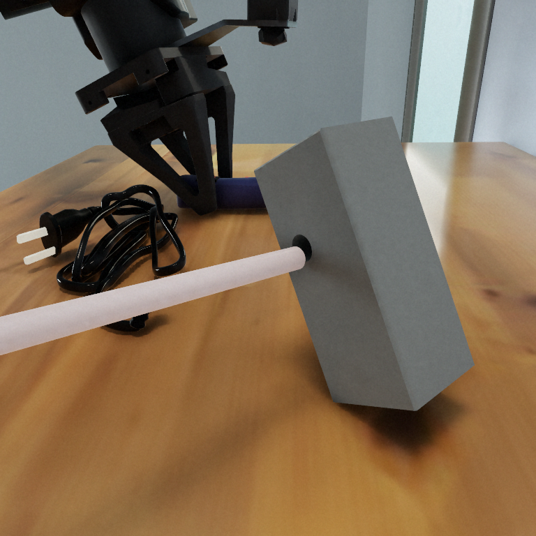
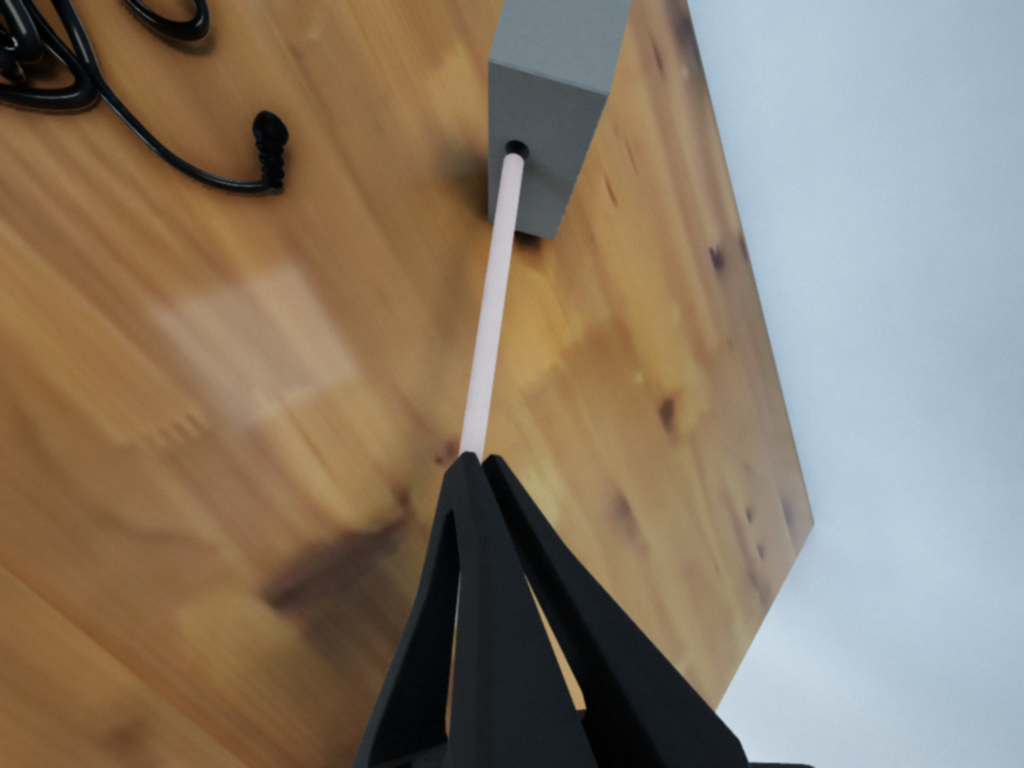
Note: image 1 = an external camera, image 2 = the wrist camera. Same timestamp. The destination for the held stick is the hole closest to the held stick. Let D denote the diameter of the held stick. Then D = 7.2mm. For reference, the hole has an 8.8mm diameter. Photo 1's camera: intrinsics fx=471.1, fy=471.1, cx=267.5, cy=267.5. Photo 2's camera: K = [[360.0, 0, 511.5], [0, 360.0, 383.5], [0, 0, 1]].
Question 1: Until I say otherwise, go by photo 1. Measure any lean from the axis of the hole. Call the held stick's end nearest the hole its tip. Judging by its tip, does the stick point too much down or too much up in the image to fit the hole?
down

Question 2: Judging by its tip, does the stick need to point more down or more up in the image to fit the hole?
up

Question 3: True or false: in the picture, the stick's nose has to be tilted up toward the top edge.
True

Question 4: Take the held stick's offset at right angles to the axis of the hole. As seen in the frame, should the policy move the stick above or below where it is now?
Above

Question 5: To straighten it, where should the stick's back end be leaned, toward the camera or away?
It should be leaned away from the camera.

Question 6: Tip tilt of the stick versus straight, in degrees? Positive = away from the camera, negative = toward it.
+6°
